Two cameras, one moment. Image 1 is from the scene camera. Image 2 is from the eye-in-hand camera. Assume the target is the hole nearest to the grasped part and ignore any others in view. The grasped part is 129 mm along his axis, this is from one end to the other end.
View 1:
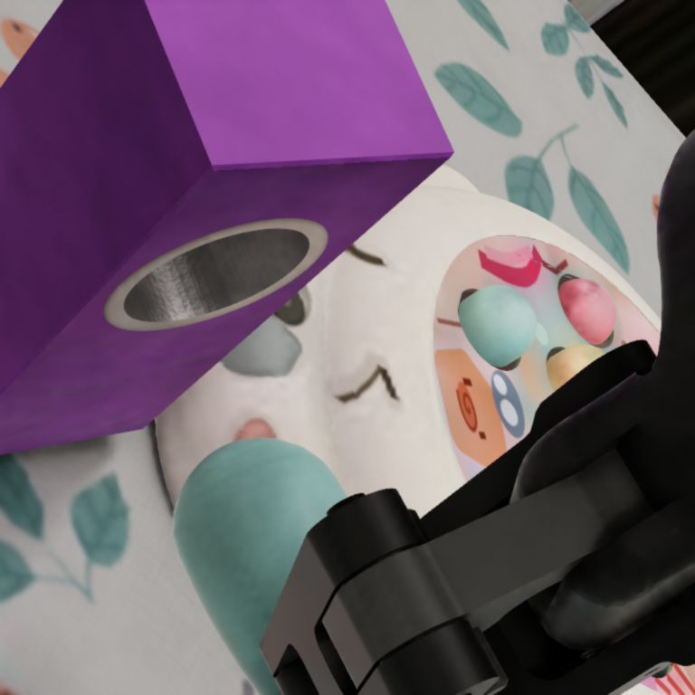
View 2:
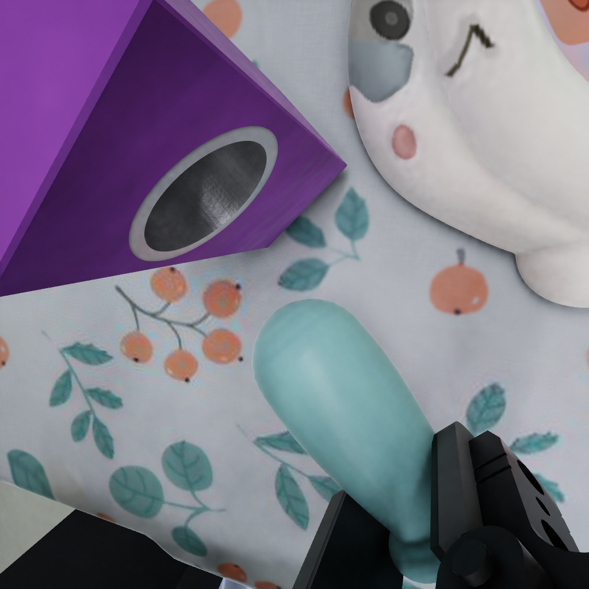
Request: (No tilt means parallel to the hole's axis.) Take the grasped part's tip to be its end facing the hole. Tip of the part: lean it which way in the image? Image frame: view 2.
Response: Left
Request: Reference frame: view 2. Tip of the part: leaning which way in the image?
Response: Right
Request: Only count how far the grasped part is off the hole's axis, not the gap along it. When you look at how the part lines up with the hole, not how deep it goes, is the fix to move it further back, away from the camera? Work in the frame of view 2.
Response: No
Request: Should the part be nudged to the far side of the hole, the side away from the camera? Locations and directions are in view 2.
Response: No
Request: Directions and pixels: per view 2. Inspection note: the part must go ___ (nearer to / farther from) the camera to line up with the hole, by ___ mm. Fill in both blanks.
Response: Nearer to, 9.5 mm
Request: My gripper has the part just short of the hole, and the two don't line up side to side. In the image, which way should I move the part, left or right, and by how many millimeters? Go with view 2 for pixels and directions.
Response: Right, 6.0 mm
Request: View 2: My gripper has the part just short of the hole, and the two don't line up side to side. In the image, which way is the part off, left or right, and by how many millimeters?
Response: Left, 6.0 mm
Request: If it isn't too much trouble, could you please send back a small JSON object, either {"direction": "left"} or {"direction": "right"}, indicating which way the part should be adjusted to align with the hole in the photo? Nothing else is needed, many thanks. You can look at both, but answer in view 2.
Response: {"direction": "right"}
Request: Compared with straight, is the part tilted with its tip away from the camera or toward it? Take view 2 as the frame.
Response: It's tilted with its tip away from the camera.
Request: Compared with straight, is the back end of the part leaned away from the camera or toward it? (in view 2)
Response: Toward the camera
